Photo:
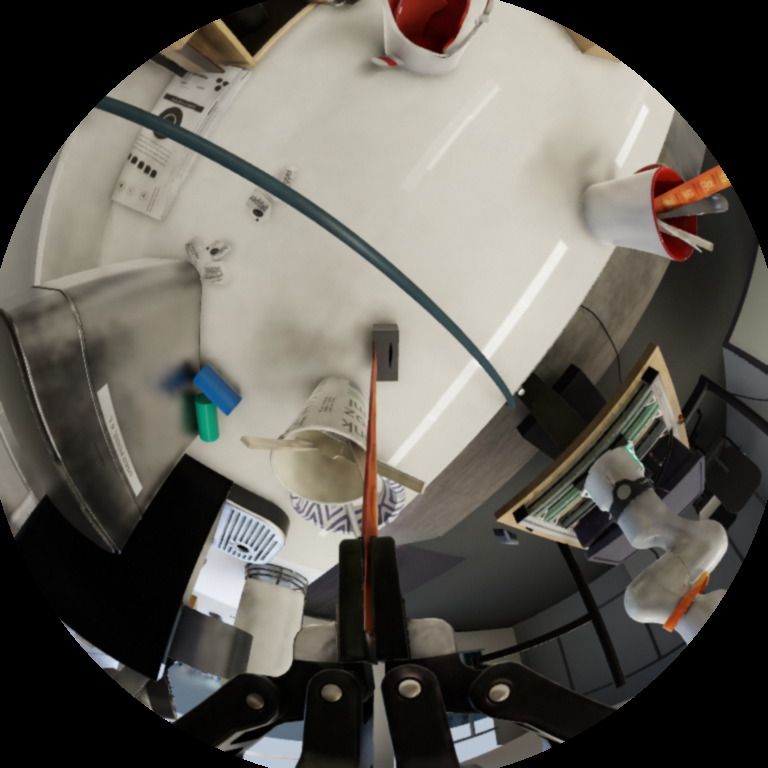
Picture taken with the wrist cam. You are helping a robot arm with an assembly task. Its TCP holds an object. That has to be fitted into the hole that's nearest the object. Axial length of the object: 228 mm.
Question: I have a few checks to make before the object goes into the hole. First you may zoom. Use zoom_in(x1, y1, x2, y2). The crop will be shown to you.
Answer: zoom_in(320, 310, 420, 410)
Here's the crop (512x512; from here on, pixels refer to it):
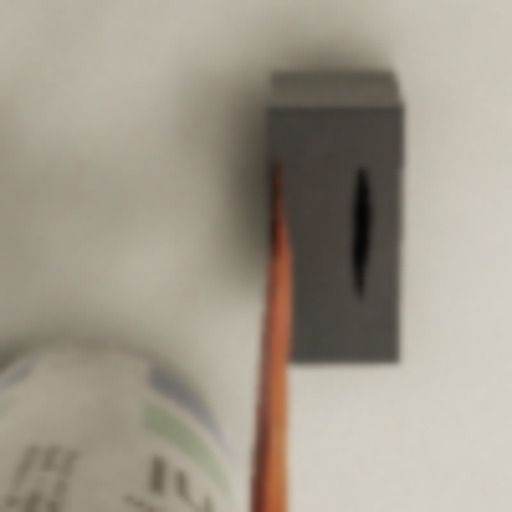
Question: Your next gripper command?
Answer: Move the object 15.0 mm to the right and 3.1 mm further from the camera. Then guide it straight in.
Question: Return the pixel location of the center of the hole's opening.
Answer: (362, 236)
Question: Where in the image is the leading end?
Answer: (280, 228)
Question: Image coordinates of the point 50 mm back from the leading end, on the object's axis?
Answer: (276, 336)
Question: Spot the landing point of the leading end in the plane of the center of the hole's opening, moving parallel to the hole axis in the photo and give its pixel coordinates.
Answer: (280, 225)
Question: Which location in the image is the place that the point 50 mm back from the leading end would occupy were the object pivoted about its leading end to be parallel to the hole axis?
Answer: (277, 345)
